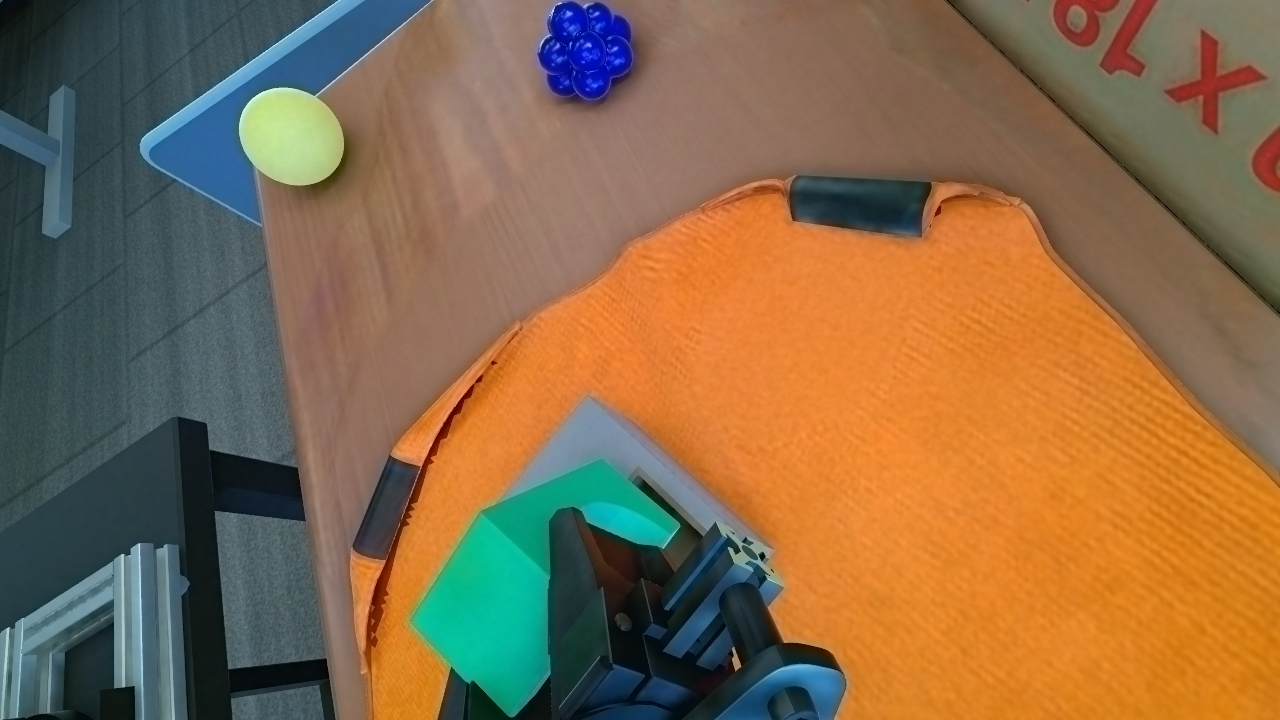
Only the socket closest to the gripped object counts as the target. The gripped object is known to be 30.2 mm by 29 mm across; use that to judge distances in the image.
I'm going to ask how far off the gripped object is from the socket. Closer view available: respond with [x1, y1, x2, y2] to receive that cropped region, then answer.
[420, 350, 790, 720]
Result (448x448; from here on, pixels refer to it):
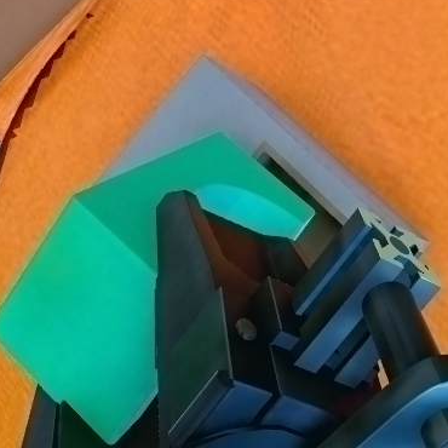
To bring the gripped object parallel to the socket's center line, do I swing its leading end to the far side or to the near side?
near side
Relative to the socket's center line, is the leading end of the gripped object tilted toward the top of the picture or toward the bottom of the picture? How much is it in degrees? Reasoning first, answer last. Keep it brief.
Leading end at (232, 219)
50 mm back along its center line: (120, 300)
If it were straight, that would be at (115, 195)
The difference has a component of 103.1 px toward the bottom of the picture
At about 6.05 px/mm, that's 103.1 / 6.05 = 17.0 mm
Its tail end leans asin(17.0 / 50) = 20° that way, so its leading end points toward the top of the picture
=> 20° up
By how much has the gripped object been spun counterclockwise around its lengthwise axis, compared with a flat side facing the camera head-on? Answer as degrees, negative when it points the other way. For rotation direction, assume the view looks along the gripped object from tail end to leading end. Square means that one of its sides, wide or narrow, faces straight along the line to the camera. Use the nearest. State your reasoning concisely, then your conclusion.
Across its leading end, its midline runs from (185, 178) to (280, 261)
Square to the camera, that would run from (196, 167) to (268, 272)
So it's rolled about 17° counterclockwise
=> 17
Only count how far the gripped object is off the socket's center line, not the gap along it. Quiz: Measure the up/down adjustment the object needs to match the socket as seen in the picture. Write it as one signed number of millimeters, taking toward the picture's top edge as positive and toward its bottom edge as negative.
-3.3 mm
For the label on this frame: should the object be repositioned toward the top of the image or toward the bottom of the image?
Bottom
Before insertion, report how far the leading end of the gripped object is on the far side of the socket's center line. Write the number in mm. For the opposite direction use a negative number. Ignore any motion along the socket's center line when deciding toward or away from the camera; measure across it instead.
4.8
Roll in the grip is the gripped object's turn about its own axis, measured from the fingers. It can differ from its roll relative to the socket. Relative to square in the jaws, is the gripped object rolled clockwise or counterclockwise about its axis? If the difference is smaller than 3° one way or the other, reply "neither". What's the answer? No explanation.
neither
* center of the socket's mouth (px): (264, 239)
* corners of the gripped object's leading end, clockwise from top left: (219, 129), (317, 211), (244, 309), (153, 226)
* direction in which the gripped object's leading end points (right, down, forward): [0.34, -0.03, 0.94]
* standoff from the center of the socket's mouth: 10.0 mm
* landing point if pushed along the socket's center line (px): (249, 222)
